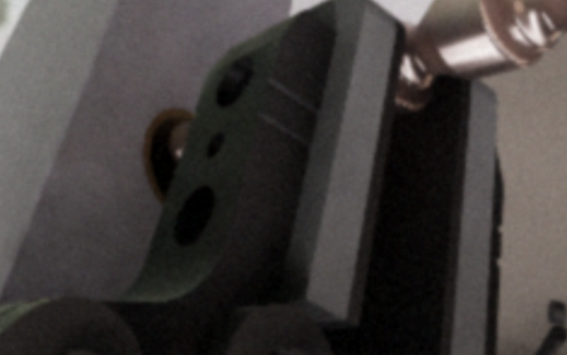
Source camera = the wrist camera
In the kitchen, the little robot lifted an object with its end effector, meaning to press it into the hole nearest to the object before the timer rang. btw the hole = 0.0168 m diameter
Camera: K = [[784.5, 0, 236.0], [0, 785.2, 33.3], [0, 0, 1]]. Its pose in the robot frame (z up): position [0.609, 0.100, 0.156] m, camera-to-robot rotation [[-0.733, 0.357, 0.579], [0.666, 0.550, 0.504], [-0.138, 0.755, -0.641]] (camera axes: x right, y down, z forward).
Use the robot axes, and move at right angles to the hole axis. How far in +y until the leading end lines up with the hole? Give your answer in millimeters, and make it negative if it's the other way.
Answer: 2.0

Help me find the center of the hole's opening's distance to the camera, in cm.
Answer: 13.4 cm

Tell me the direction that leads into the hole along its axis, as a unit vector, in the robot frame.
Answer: [1.00, 0.00, 0.00]

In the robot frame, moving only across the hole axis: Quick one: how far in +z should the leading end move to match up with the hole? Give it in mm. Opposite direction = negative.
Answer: 1.7

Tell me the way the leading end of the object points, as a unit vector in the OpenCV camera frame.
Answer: [-0.60, 0.33, 0.73]

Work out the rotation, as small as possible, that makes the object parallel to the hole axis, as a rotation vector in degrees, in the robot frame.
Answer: [0, -8, -9]

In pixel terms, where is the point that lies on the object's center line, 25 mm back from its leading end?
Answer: (285, 108)

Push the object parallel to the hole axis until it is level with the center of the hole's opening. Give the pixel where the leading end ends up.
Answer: (181, 150)

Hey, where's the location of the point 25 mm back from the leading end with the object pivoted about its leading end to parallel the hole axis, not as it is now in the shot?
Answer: (306, 101)

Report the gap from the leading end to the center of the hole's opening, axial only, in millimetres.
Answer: 1.8

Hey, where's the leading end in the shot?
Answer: (188, 147)

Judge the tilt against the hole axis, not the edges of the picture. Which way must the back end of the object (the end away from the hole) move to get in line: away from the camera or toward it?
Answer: Away from the camera

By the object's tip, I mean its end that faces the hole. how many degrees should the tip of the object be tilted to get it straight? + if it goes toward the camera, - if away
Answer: +11.8°

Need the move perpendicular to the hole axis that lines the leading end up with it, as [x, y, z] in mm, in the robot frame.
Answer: [0.0, 2.0, 1.7]

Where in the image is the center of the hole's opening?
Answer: (187, 164)

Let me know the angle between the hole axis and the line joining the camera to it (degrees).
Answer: 47.7

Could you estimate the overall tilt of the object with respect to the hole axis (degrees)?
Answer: 11.8
